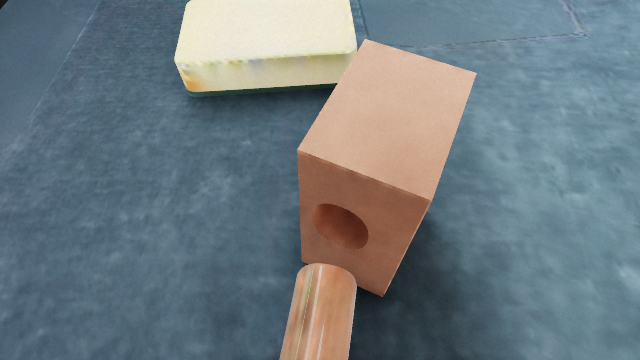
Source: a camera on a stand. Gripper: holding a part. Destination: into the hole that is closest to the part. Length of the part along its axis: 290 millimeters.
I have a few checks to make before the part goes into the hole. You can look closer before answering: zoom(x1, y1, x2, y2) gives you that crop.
zoom(240, 150, 450, 360)
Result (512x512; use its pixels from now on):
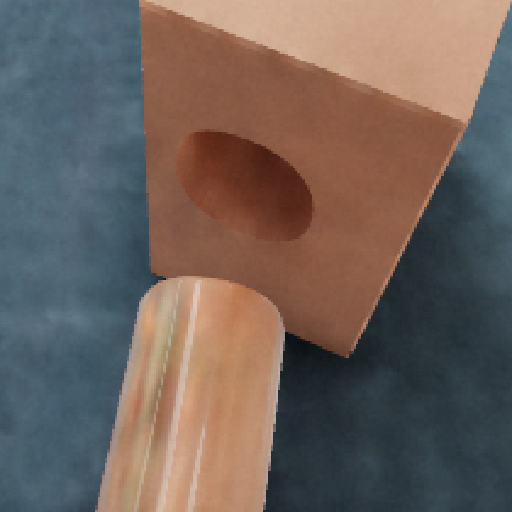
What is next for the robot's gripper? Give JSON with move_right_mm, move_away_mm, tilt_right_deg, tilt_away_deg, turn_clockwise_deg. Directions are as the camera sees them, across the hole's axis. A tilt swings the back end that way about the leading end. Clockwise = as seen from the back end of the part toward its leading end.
{"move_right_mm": -3.9, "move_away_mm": -3.2, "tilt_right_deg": -14, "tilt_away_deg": 6, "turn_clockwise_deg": 0}
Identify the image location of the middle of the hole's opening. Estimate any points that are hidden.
(242, 189)
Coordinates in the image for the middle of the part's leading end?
(212, 316)
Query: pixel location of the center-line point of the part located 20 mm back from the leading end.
(188, 457)
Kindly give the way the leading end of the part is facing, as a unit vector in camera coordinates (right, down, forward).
[0.17, -0.78, 0.60]
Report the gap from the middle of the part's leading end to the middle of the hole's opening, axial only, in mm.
18.8 mm
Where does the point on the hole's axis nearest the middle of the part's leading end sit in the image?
(191, 297)
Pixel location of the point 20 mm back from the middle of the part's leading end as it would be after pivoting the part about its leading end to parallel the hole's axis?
(152, 448)
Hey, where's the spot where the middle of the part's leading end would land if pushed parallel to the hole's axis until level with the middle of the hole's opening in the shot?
(262, 208)
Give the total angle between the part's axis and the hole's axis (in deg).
15.2 deg
